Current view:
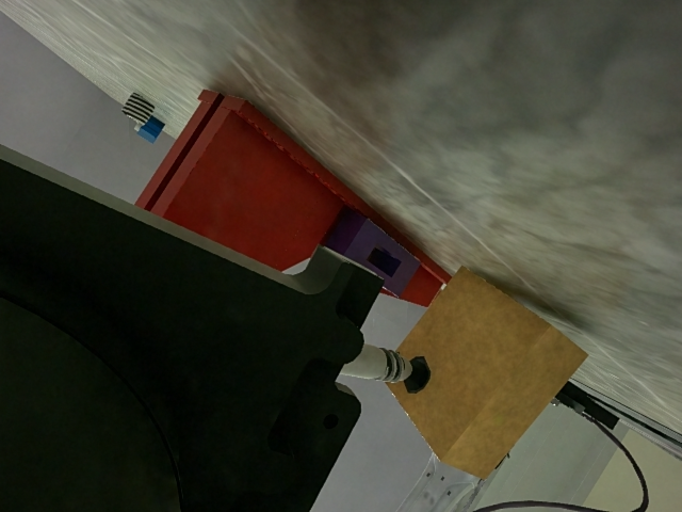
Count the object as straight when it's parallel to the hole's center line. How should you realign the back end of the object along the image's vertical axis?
Tilt it up
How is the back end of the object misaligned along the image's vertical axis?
Tilted down
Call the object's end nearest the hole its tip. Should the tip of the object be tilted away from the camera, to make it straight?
No
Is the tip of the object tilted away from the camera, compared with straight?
Yes
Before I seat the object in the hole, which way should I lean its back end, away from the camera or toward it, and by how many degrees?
Away from the camera, by 9 degrees.
